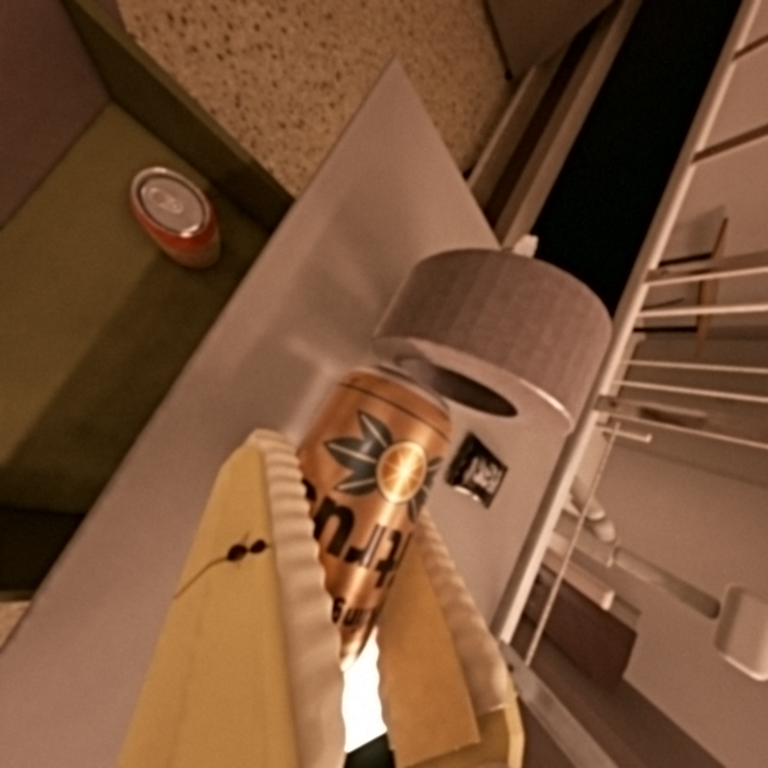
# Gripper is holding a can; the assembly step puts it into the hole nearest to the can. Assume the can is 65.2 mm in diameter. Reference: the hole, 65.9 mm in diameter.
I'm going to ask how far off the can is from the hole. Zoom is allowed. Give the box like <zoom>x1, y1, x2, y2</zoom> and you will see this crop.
<zoom>260, 260, 620, 620</zoom>
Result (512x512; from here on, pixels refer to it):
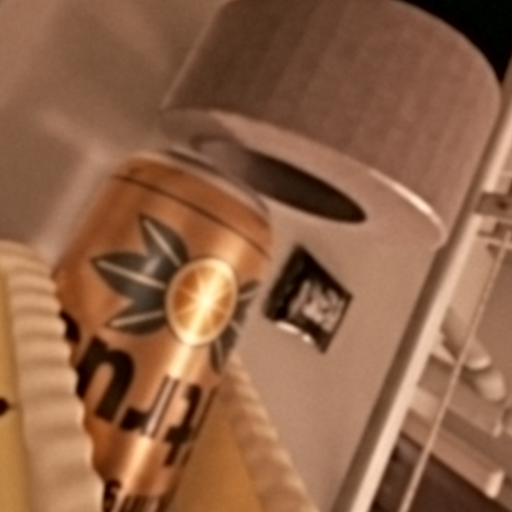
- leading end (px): (203, 185)
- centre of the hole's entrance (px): (275, 184)
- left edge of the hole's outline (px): (200, 149)
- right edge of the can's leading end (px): (269, 217)
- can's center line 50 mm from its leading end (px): (139, 312)
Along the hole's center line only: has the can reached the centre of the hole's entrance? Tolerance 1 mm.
no
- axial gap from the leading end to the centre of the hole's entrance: 14 mm
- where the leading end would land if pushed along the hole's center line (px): (219, 153)
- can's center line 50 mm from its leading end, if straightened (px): (140, 307)
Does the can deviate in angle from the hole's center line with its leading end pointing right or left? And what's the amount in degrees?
left, 1°
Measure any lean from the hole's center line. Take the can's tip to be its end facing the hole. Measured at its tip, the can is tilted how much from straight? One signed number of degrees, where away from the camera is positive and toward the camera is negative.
+8°
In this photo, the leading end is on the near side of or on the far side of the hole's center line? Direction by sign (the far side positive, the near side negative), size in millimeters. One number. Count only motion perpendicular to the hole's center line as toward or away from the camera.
-7
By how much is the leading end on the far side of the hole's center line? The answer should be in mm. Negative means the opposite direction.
-7
